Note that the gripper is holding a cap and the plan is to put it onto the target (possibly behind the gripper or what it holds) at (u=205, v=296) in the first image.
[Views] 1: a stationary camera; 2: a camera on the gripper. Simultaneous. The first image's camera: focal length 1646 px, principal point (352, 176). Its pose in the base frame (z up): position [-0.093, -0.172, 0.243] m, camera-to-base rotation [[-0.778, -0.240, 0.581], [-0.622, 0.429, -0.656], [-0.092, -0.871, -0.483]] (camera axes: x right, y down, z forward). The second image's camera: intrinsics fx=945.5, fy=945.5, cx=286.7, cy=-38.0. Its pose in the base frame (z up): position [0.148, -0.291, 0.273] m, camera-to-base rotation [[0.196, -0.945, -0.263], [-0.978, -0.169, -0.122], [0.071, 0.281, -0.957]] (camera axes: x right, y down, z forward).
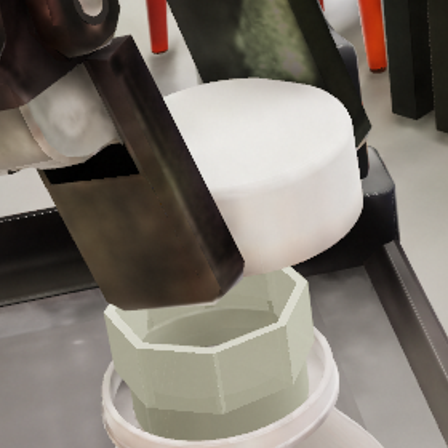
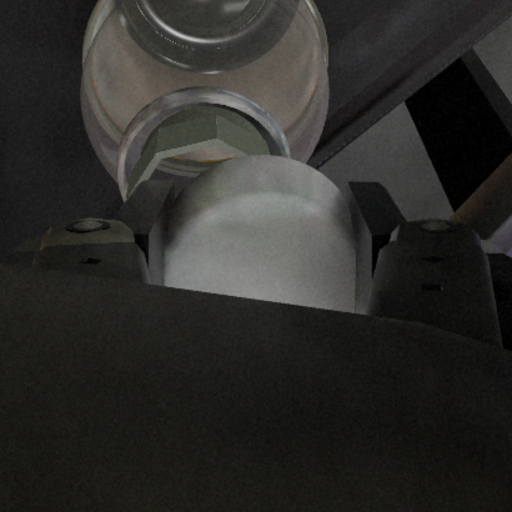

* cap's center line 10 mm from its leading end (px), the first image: (234, 153)
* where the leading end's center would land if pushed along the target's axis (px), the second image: (258, 215)
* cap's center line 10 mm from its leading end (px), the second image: (261, 275)
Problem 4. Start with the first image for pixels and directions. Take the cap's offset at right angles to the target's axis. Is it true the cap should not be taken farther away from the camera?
Yes
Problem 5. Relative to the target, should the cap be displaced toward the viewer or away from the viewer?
Toward the viewer
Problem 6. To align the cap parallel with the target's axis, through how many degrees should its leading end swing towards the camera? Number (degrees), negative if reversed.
1
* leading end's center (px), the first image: (244, 213)
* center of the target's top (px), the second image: (204, 209)
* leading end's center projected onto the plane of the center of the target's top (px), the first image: (251, 263)
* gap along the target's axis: 9 mm
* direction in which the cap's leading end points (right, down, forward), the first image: [0.10, 0.86, 0.50]
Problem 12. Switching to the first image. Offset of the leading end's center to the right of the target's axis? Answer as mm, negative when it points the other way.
7
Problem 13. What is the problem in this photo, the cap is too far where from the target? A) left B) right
B
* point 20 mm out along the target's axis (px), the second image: (203, 273)
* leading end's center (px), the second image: (260, 241)
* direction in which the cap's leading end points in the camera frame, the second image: [-0.05, -0.28, 0.96]
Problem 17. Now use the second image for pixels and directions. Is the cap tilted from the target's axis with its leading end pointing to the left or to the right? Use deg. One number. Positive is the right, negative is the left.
1
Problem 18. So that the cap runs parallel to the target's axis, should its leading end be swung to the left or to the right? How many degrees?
left, 1°
